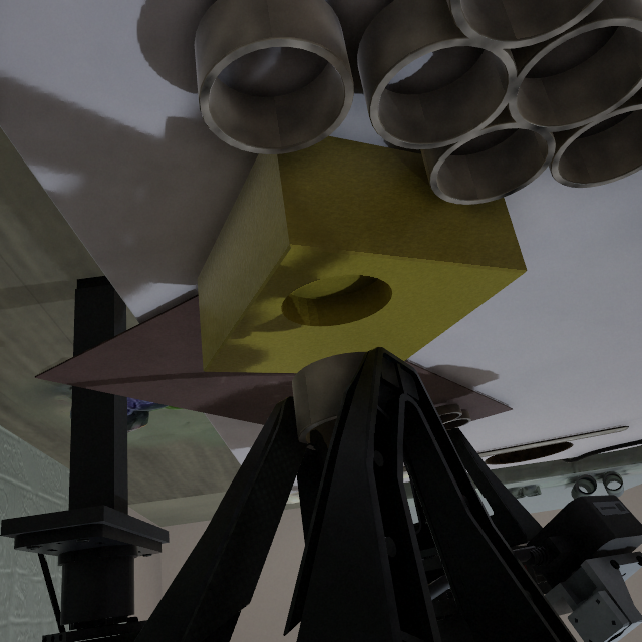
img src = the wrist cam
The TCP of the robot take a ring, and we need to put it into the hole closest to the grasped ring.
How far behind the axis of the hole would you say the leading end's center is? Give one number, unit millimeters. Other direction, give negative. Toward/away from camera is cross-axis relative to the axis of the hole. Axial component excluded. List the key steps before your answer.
Leading end at (348,377), hole at (336,302)
Gap along the axis ≈ 17.7 mm
Pushed straight in, it lands at (336,307)
Its miss has a component of 5.1 px away from the viewer
Scale that way ≈ 1.81 px/mm
Offset = 5.1 / 1.81 = 2.8 mm
Answer: 2.8
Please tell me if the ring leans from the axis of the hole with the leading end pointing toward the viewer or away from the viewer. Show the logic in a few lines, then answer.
If it were straight, the ring would be seen about 72° from end-on
It's seen about 66° from end-on
Its back end leans 72 - 66 = 6° toward the viewer, so its leading end points away from the viewer
Answer: away
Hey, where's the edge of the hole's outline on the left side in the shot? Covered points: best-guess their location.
(281,312)
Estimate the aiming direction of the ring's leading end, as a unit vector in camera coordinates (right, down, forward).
[-0.12, -0.86, 0.49]
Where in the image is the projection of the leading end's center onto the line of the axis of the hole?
(349,373)
